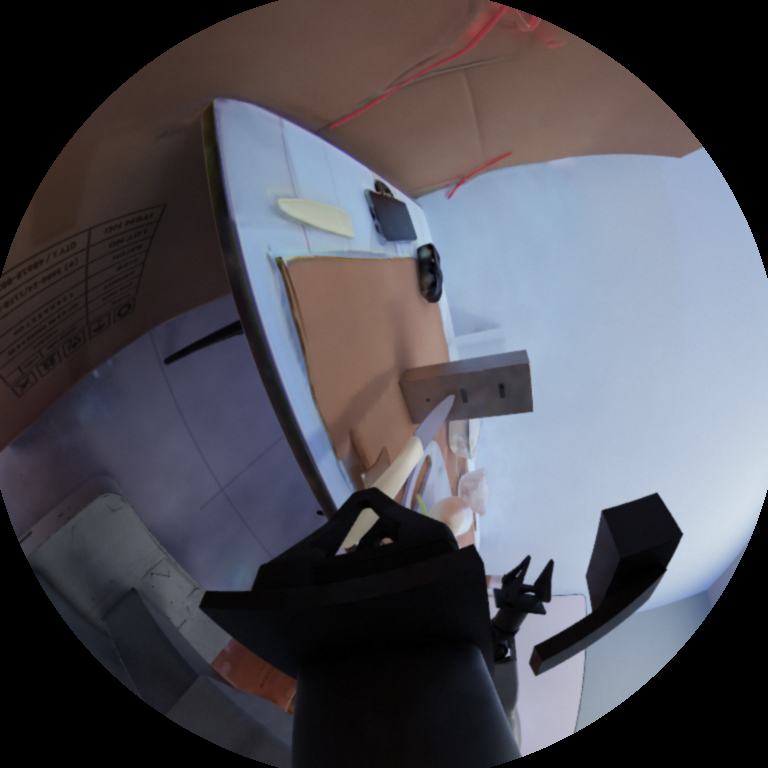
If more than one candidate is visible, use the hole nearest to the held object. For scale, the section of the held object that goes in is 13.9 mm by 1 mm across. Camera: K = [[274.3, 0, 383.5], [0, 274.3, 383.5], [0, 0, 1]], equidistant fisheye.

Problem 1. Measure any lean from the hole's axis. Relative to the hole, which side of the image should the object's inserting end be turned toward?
Left
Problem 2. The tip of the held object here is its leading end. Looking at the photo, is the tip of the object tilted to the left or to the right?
To the right.
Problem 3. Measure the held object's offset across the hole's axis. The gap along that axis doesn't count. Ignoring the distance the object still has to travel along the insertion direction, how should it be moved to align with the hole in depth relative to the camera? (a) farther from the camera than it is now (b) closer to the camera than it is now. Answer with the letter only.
a
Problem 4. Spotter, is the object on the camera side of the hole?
Yes
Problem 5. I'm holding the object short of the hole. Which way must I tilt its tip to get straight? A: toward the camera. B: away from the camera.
A
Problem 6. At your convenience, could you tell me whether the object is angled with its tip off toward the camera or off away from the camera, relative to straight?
Away
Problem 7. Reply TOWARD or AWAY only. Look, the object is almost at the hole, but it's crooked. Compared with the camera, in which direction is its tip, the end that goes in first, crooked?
AWAY
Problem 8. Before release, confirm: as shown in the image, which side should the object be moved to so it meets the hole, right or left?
Right
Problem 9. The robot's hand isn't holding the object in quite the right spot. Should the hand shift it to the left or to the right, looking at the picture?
It should shift it to the right.
